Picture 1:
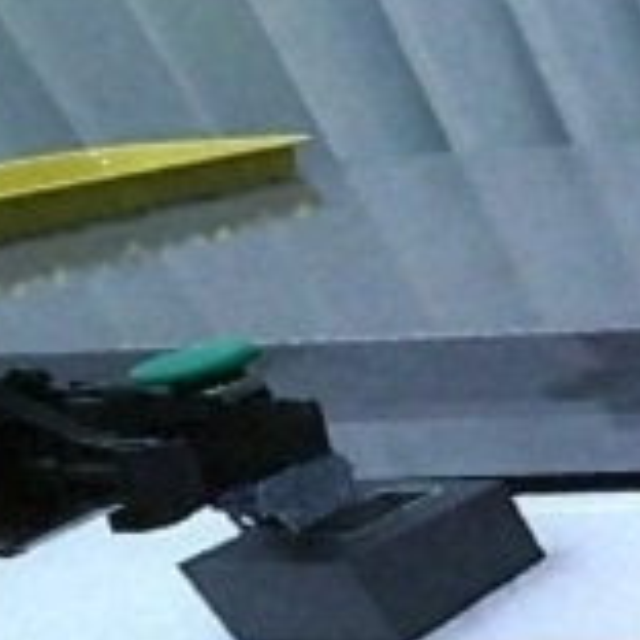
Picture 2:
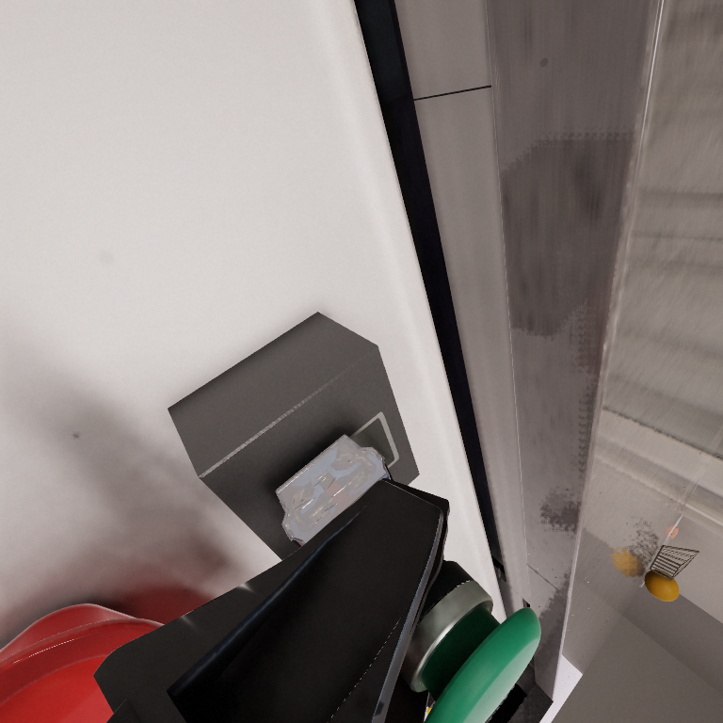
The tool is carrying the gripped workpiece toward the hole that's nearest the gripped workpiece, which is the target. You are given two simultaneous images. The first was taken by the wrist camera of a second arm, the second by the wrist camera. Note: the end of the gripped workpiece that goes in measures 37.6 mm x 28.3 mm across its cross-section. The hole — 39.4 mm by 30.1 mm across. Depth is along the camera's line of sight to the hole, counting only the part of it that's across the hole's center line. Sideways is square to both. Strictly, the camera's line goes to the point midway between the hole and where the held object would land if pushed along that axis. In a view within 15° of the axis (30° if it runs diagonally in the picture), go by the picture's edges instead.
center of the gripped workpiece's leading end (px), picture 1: x=303, y=513
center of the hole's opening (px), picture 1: x=367, y=511
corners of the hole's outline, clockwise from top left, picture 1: x=292, y=535, x=381, y=490, x=437, y=489, x=351, y=535
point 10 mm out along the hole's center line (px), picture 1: x=354, y=492
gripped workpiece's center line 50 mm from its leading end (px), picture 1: x=230, y=411
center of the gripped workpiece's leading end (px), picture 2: x=325, y=481
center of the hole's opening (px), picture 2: x=352, y=469
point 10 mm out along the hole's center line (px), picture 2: x=366, y=484
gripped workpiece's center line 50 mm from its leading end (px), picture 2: x=419, y=599
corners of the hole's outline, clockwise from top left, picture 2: x=299, y=481, x=379, y=416, x=395, y=459, x=326, y=520
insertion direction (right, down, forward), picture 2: [-0.59, -0.38, 0.72]
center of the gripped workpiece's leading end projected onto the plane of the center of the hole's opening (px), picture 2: x=316, y=471
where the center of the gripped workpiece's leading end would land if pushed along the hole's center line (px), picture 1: x=312, y=526
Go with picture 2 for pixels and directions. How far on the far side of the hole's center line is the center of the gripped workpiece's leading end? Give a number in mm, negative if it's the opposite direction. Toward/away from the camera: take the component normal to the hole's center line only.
-15
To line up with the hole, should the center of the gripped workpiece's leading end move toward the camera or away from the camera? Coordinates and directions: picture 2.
away
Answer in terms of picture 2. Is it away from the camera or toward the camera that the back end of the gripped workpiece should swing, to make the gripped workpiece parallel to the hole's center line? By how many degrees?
0°
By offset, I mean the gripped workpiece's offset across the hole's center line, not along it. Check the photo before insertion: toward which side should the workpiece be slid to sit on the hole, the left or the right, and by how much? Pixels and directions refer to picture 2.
The right, 11 mm
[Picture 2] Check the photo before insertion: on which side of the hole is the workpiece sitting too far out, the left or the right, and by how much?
The left, 11 mm
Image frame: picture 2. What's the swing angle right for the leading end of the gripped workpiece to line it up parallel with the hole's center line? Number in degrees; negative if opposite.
-1
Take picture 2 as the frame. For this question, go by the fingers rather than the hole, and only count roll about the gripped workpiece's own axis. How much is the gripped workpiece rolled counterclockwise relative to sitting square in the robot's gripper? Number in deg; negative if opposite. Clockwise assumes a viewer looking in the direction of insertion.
6
